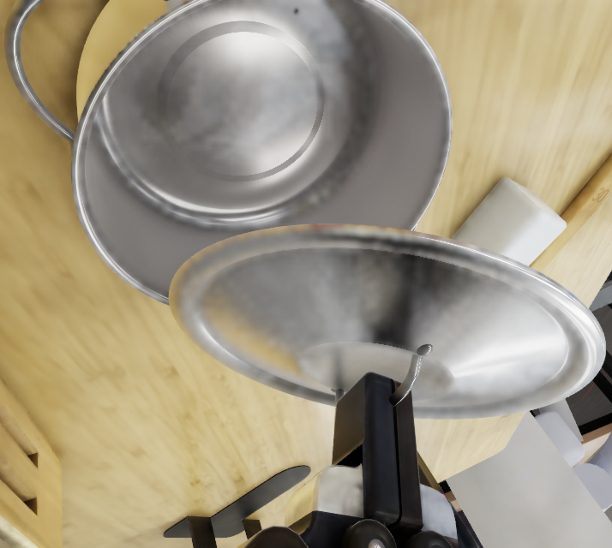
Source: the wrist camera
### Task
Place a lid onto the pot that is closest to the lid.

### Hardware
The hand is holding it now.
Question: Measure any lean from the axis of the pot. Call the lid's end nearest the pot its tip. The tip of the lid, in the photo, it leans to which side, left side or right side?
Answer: right

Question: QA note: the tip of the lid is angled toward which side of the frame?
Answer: Right

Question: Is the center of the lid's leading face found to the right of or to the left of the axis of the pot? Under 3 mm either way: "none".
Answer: none

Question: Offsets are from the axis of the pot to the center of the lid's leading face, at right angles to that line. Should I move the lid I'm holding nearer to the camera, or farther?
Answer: I should move it nearer.

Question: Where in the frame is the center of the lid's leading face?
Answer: (377, 346)

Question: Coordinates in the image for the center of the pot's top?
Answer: (290, 191)

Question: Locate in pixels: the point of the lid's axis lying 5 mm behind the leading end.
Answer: (375, 362)

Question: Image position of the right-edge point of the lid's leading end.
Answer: (599, 353)

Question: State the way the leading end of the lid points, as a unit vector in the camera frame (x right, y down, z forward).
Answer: [0.15, -0.84, 0.53]

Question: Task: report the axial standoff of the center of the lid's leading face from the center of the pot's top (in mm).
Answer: 50.8

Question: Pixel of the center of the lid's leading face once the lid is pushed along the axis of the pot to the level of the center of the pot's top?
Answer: (318, 239)
